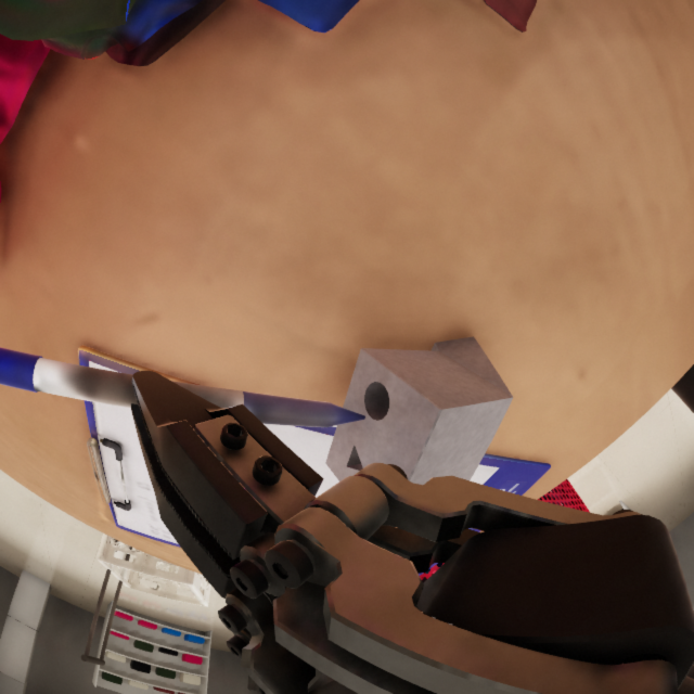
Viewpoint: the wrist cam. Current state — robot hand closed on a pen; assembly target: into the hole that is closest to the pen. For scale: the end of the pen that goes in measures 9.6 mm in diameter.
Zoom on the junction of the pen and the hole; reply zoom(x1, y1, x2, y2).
zoom(290, 320, 450, 480)
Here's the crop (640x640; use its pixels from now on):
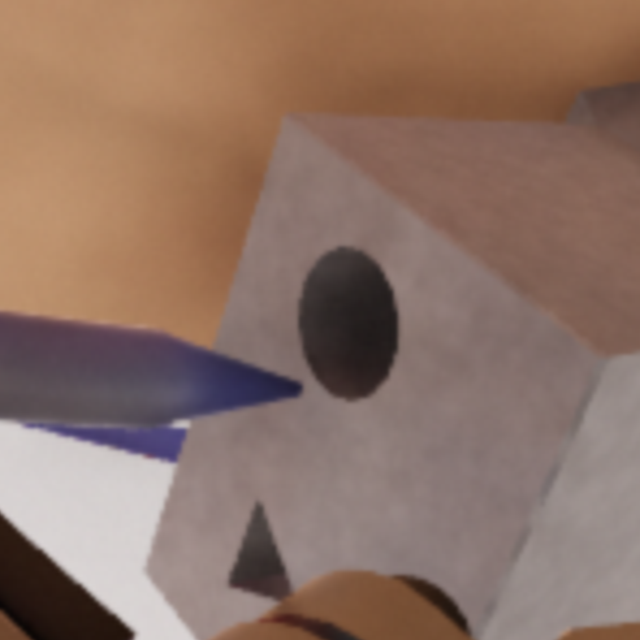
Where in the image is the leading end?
(298, 389)
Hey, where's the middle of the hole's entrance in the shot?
(346, 323)
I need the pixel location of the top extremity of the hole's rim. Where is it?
(338, 246)
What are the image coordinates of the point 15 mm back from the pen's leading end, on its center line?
(158, 379)
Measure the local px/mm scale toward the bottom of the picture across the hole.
10.8
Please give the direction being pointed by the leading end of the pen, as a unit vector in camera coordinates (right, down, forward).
[0.86, 0.16, 0.49]
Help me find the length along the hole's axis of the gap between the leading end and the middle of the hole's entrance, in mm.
1 mm
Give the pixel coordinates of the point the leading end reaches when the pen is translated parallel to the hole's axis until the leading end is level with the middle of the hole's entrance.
(306, 388)
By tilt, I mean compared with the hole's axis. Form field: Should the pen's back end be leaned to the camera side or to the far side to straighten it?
The back end should be leaned 4° to the camera side.
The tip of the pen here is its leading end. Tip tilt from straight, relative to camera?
4° toward the camera.
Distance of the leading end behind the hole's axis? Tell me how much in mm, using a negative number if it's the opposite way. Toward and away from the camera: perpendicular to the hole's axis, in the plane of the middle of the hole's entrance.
7
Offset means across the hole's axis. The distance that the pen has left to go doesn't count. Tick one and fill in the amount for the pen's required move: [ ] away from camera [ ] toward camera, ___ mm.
Toward camera, 7 mm
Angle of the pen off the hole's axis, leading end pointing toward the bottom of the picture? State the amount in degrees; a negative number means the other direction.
9
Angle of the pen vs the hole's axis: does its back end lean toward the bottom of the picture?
no
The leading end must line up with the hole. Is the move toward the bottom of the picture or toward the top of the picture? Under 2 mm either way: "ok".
up
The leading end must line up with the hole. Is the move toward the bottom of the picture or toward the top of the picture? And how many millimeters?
up, 6 mm
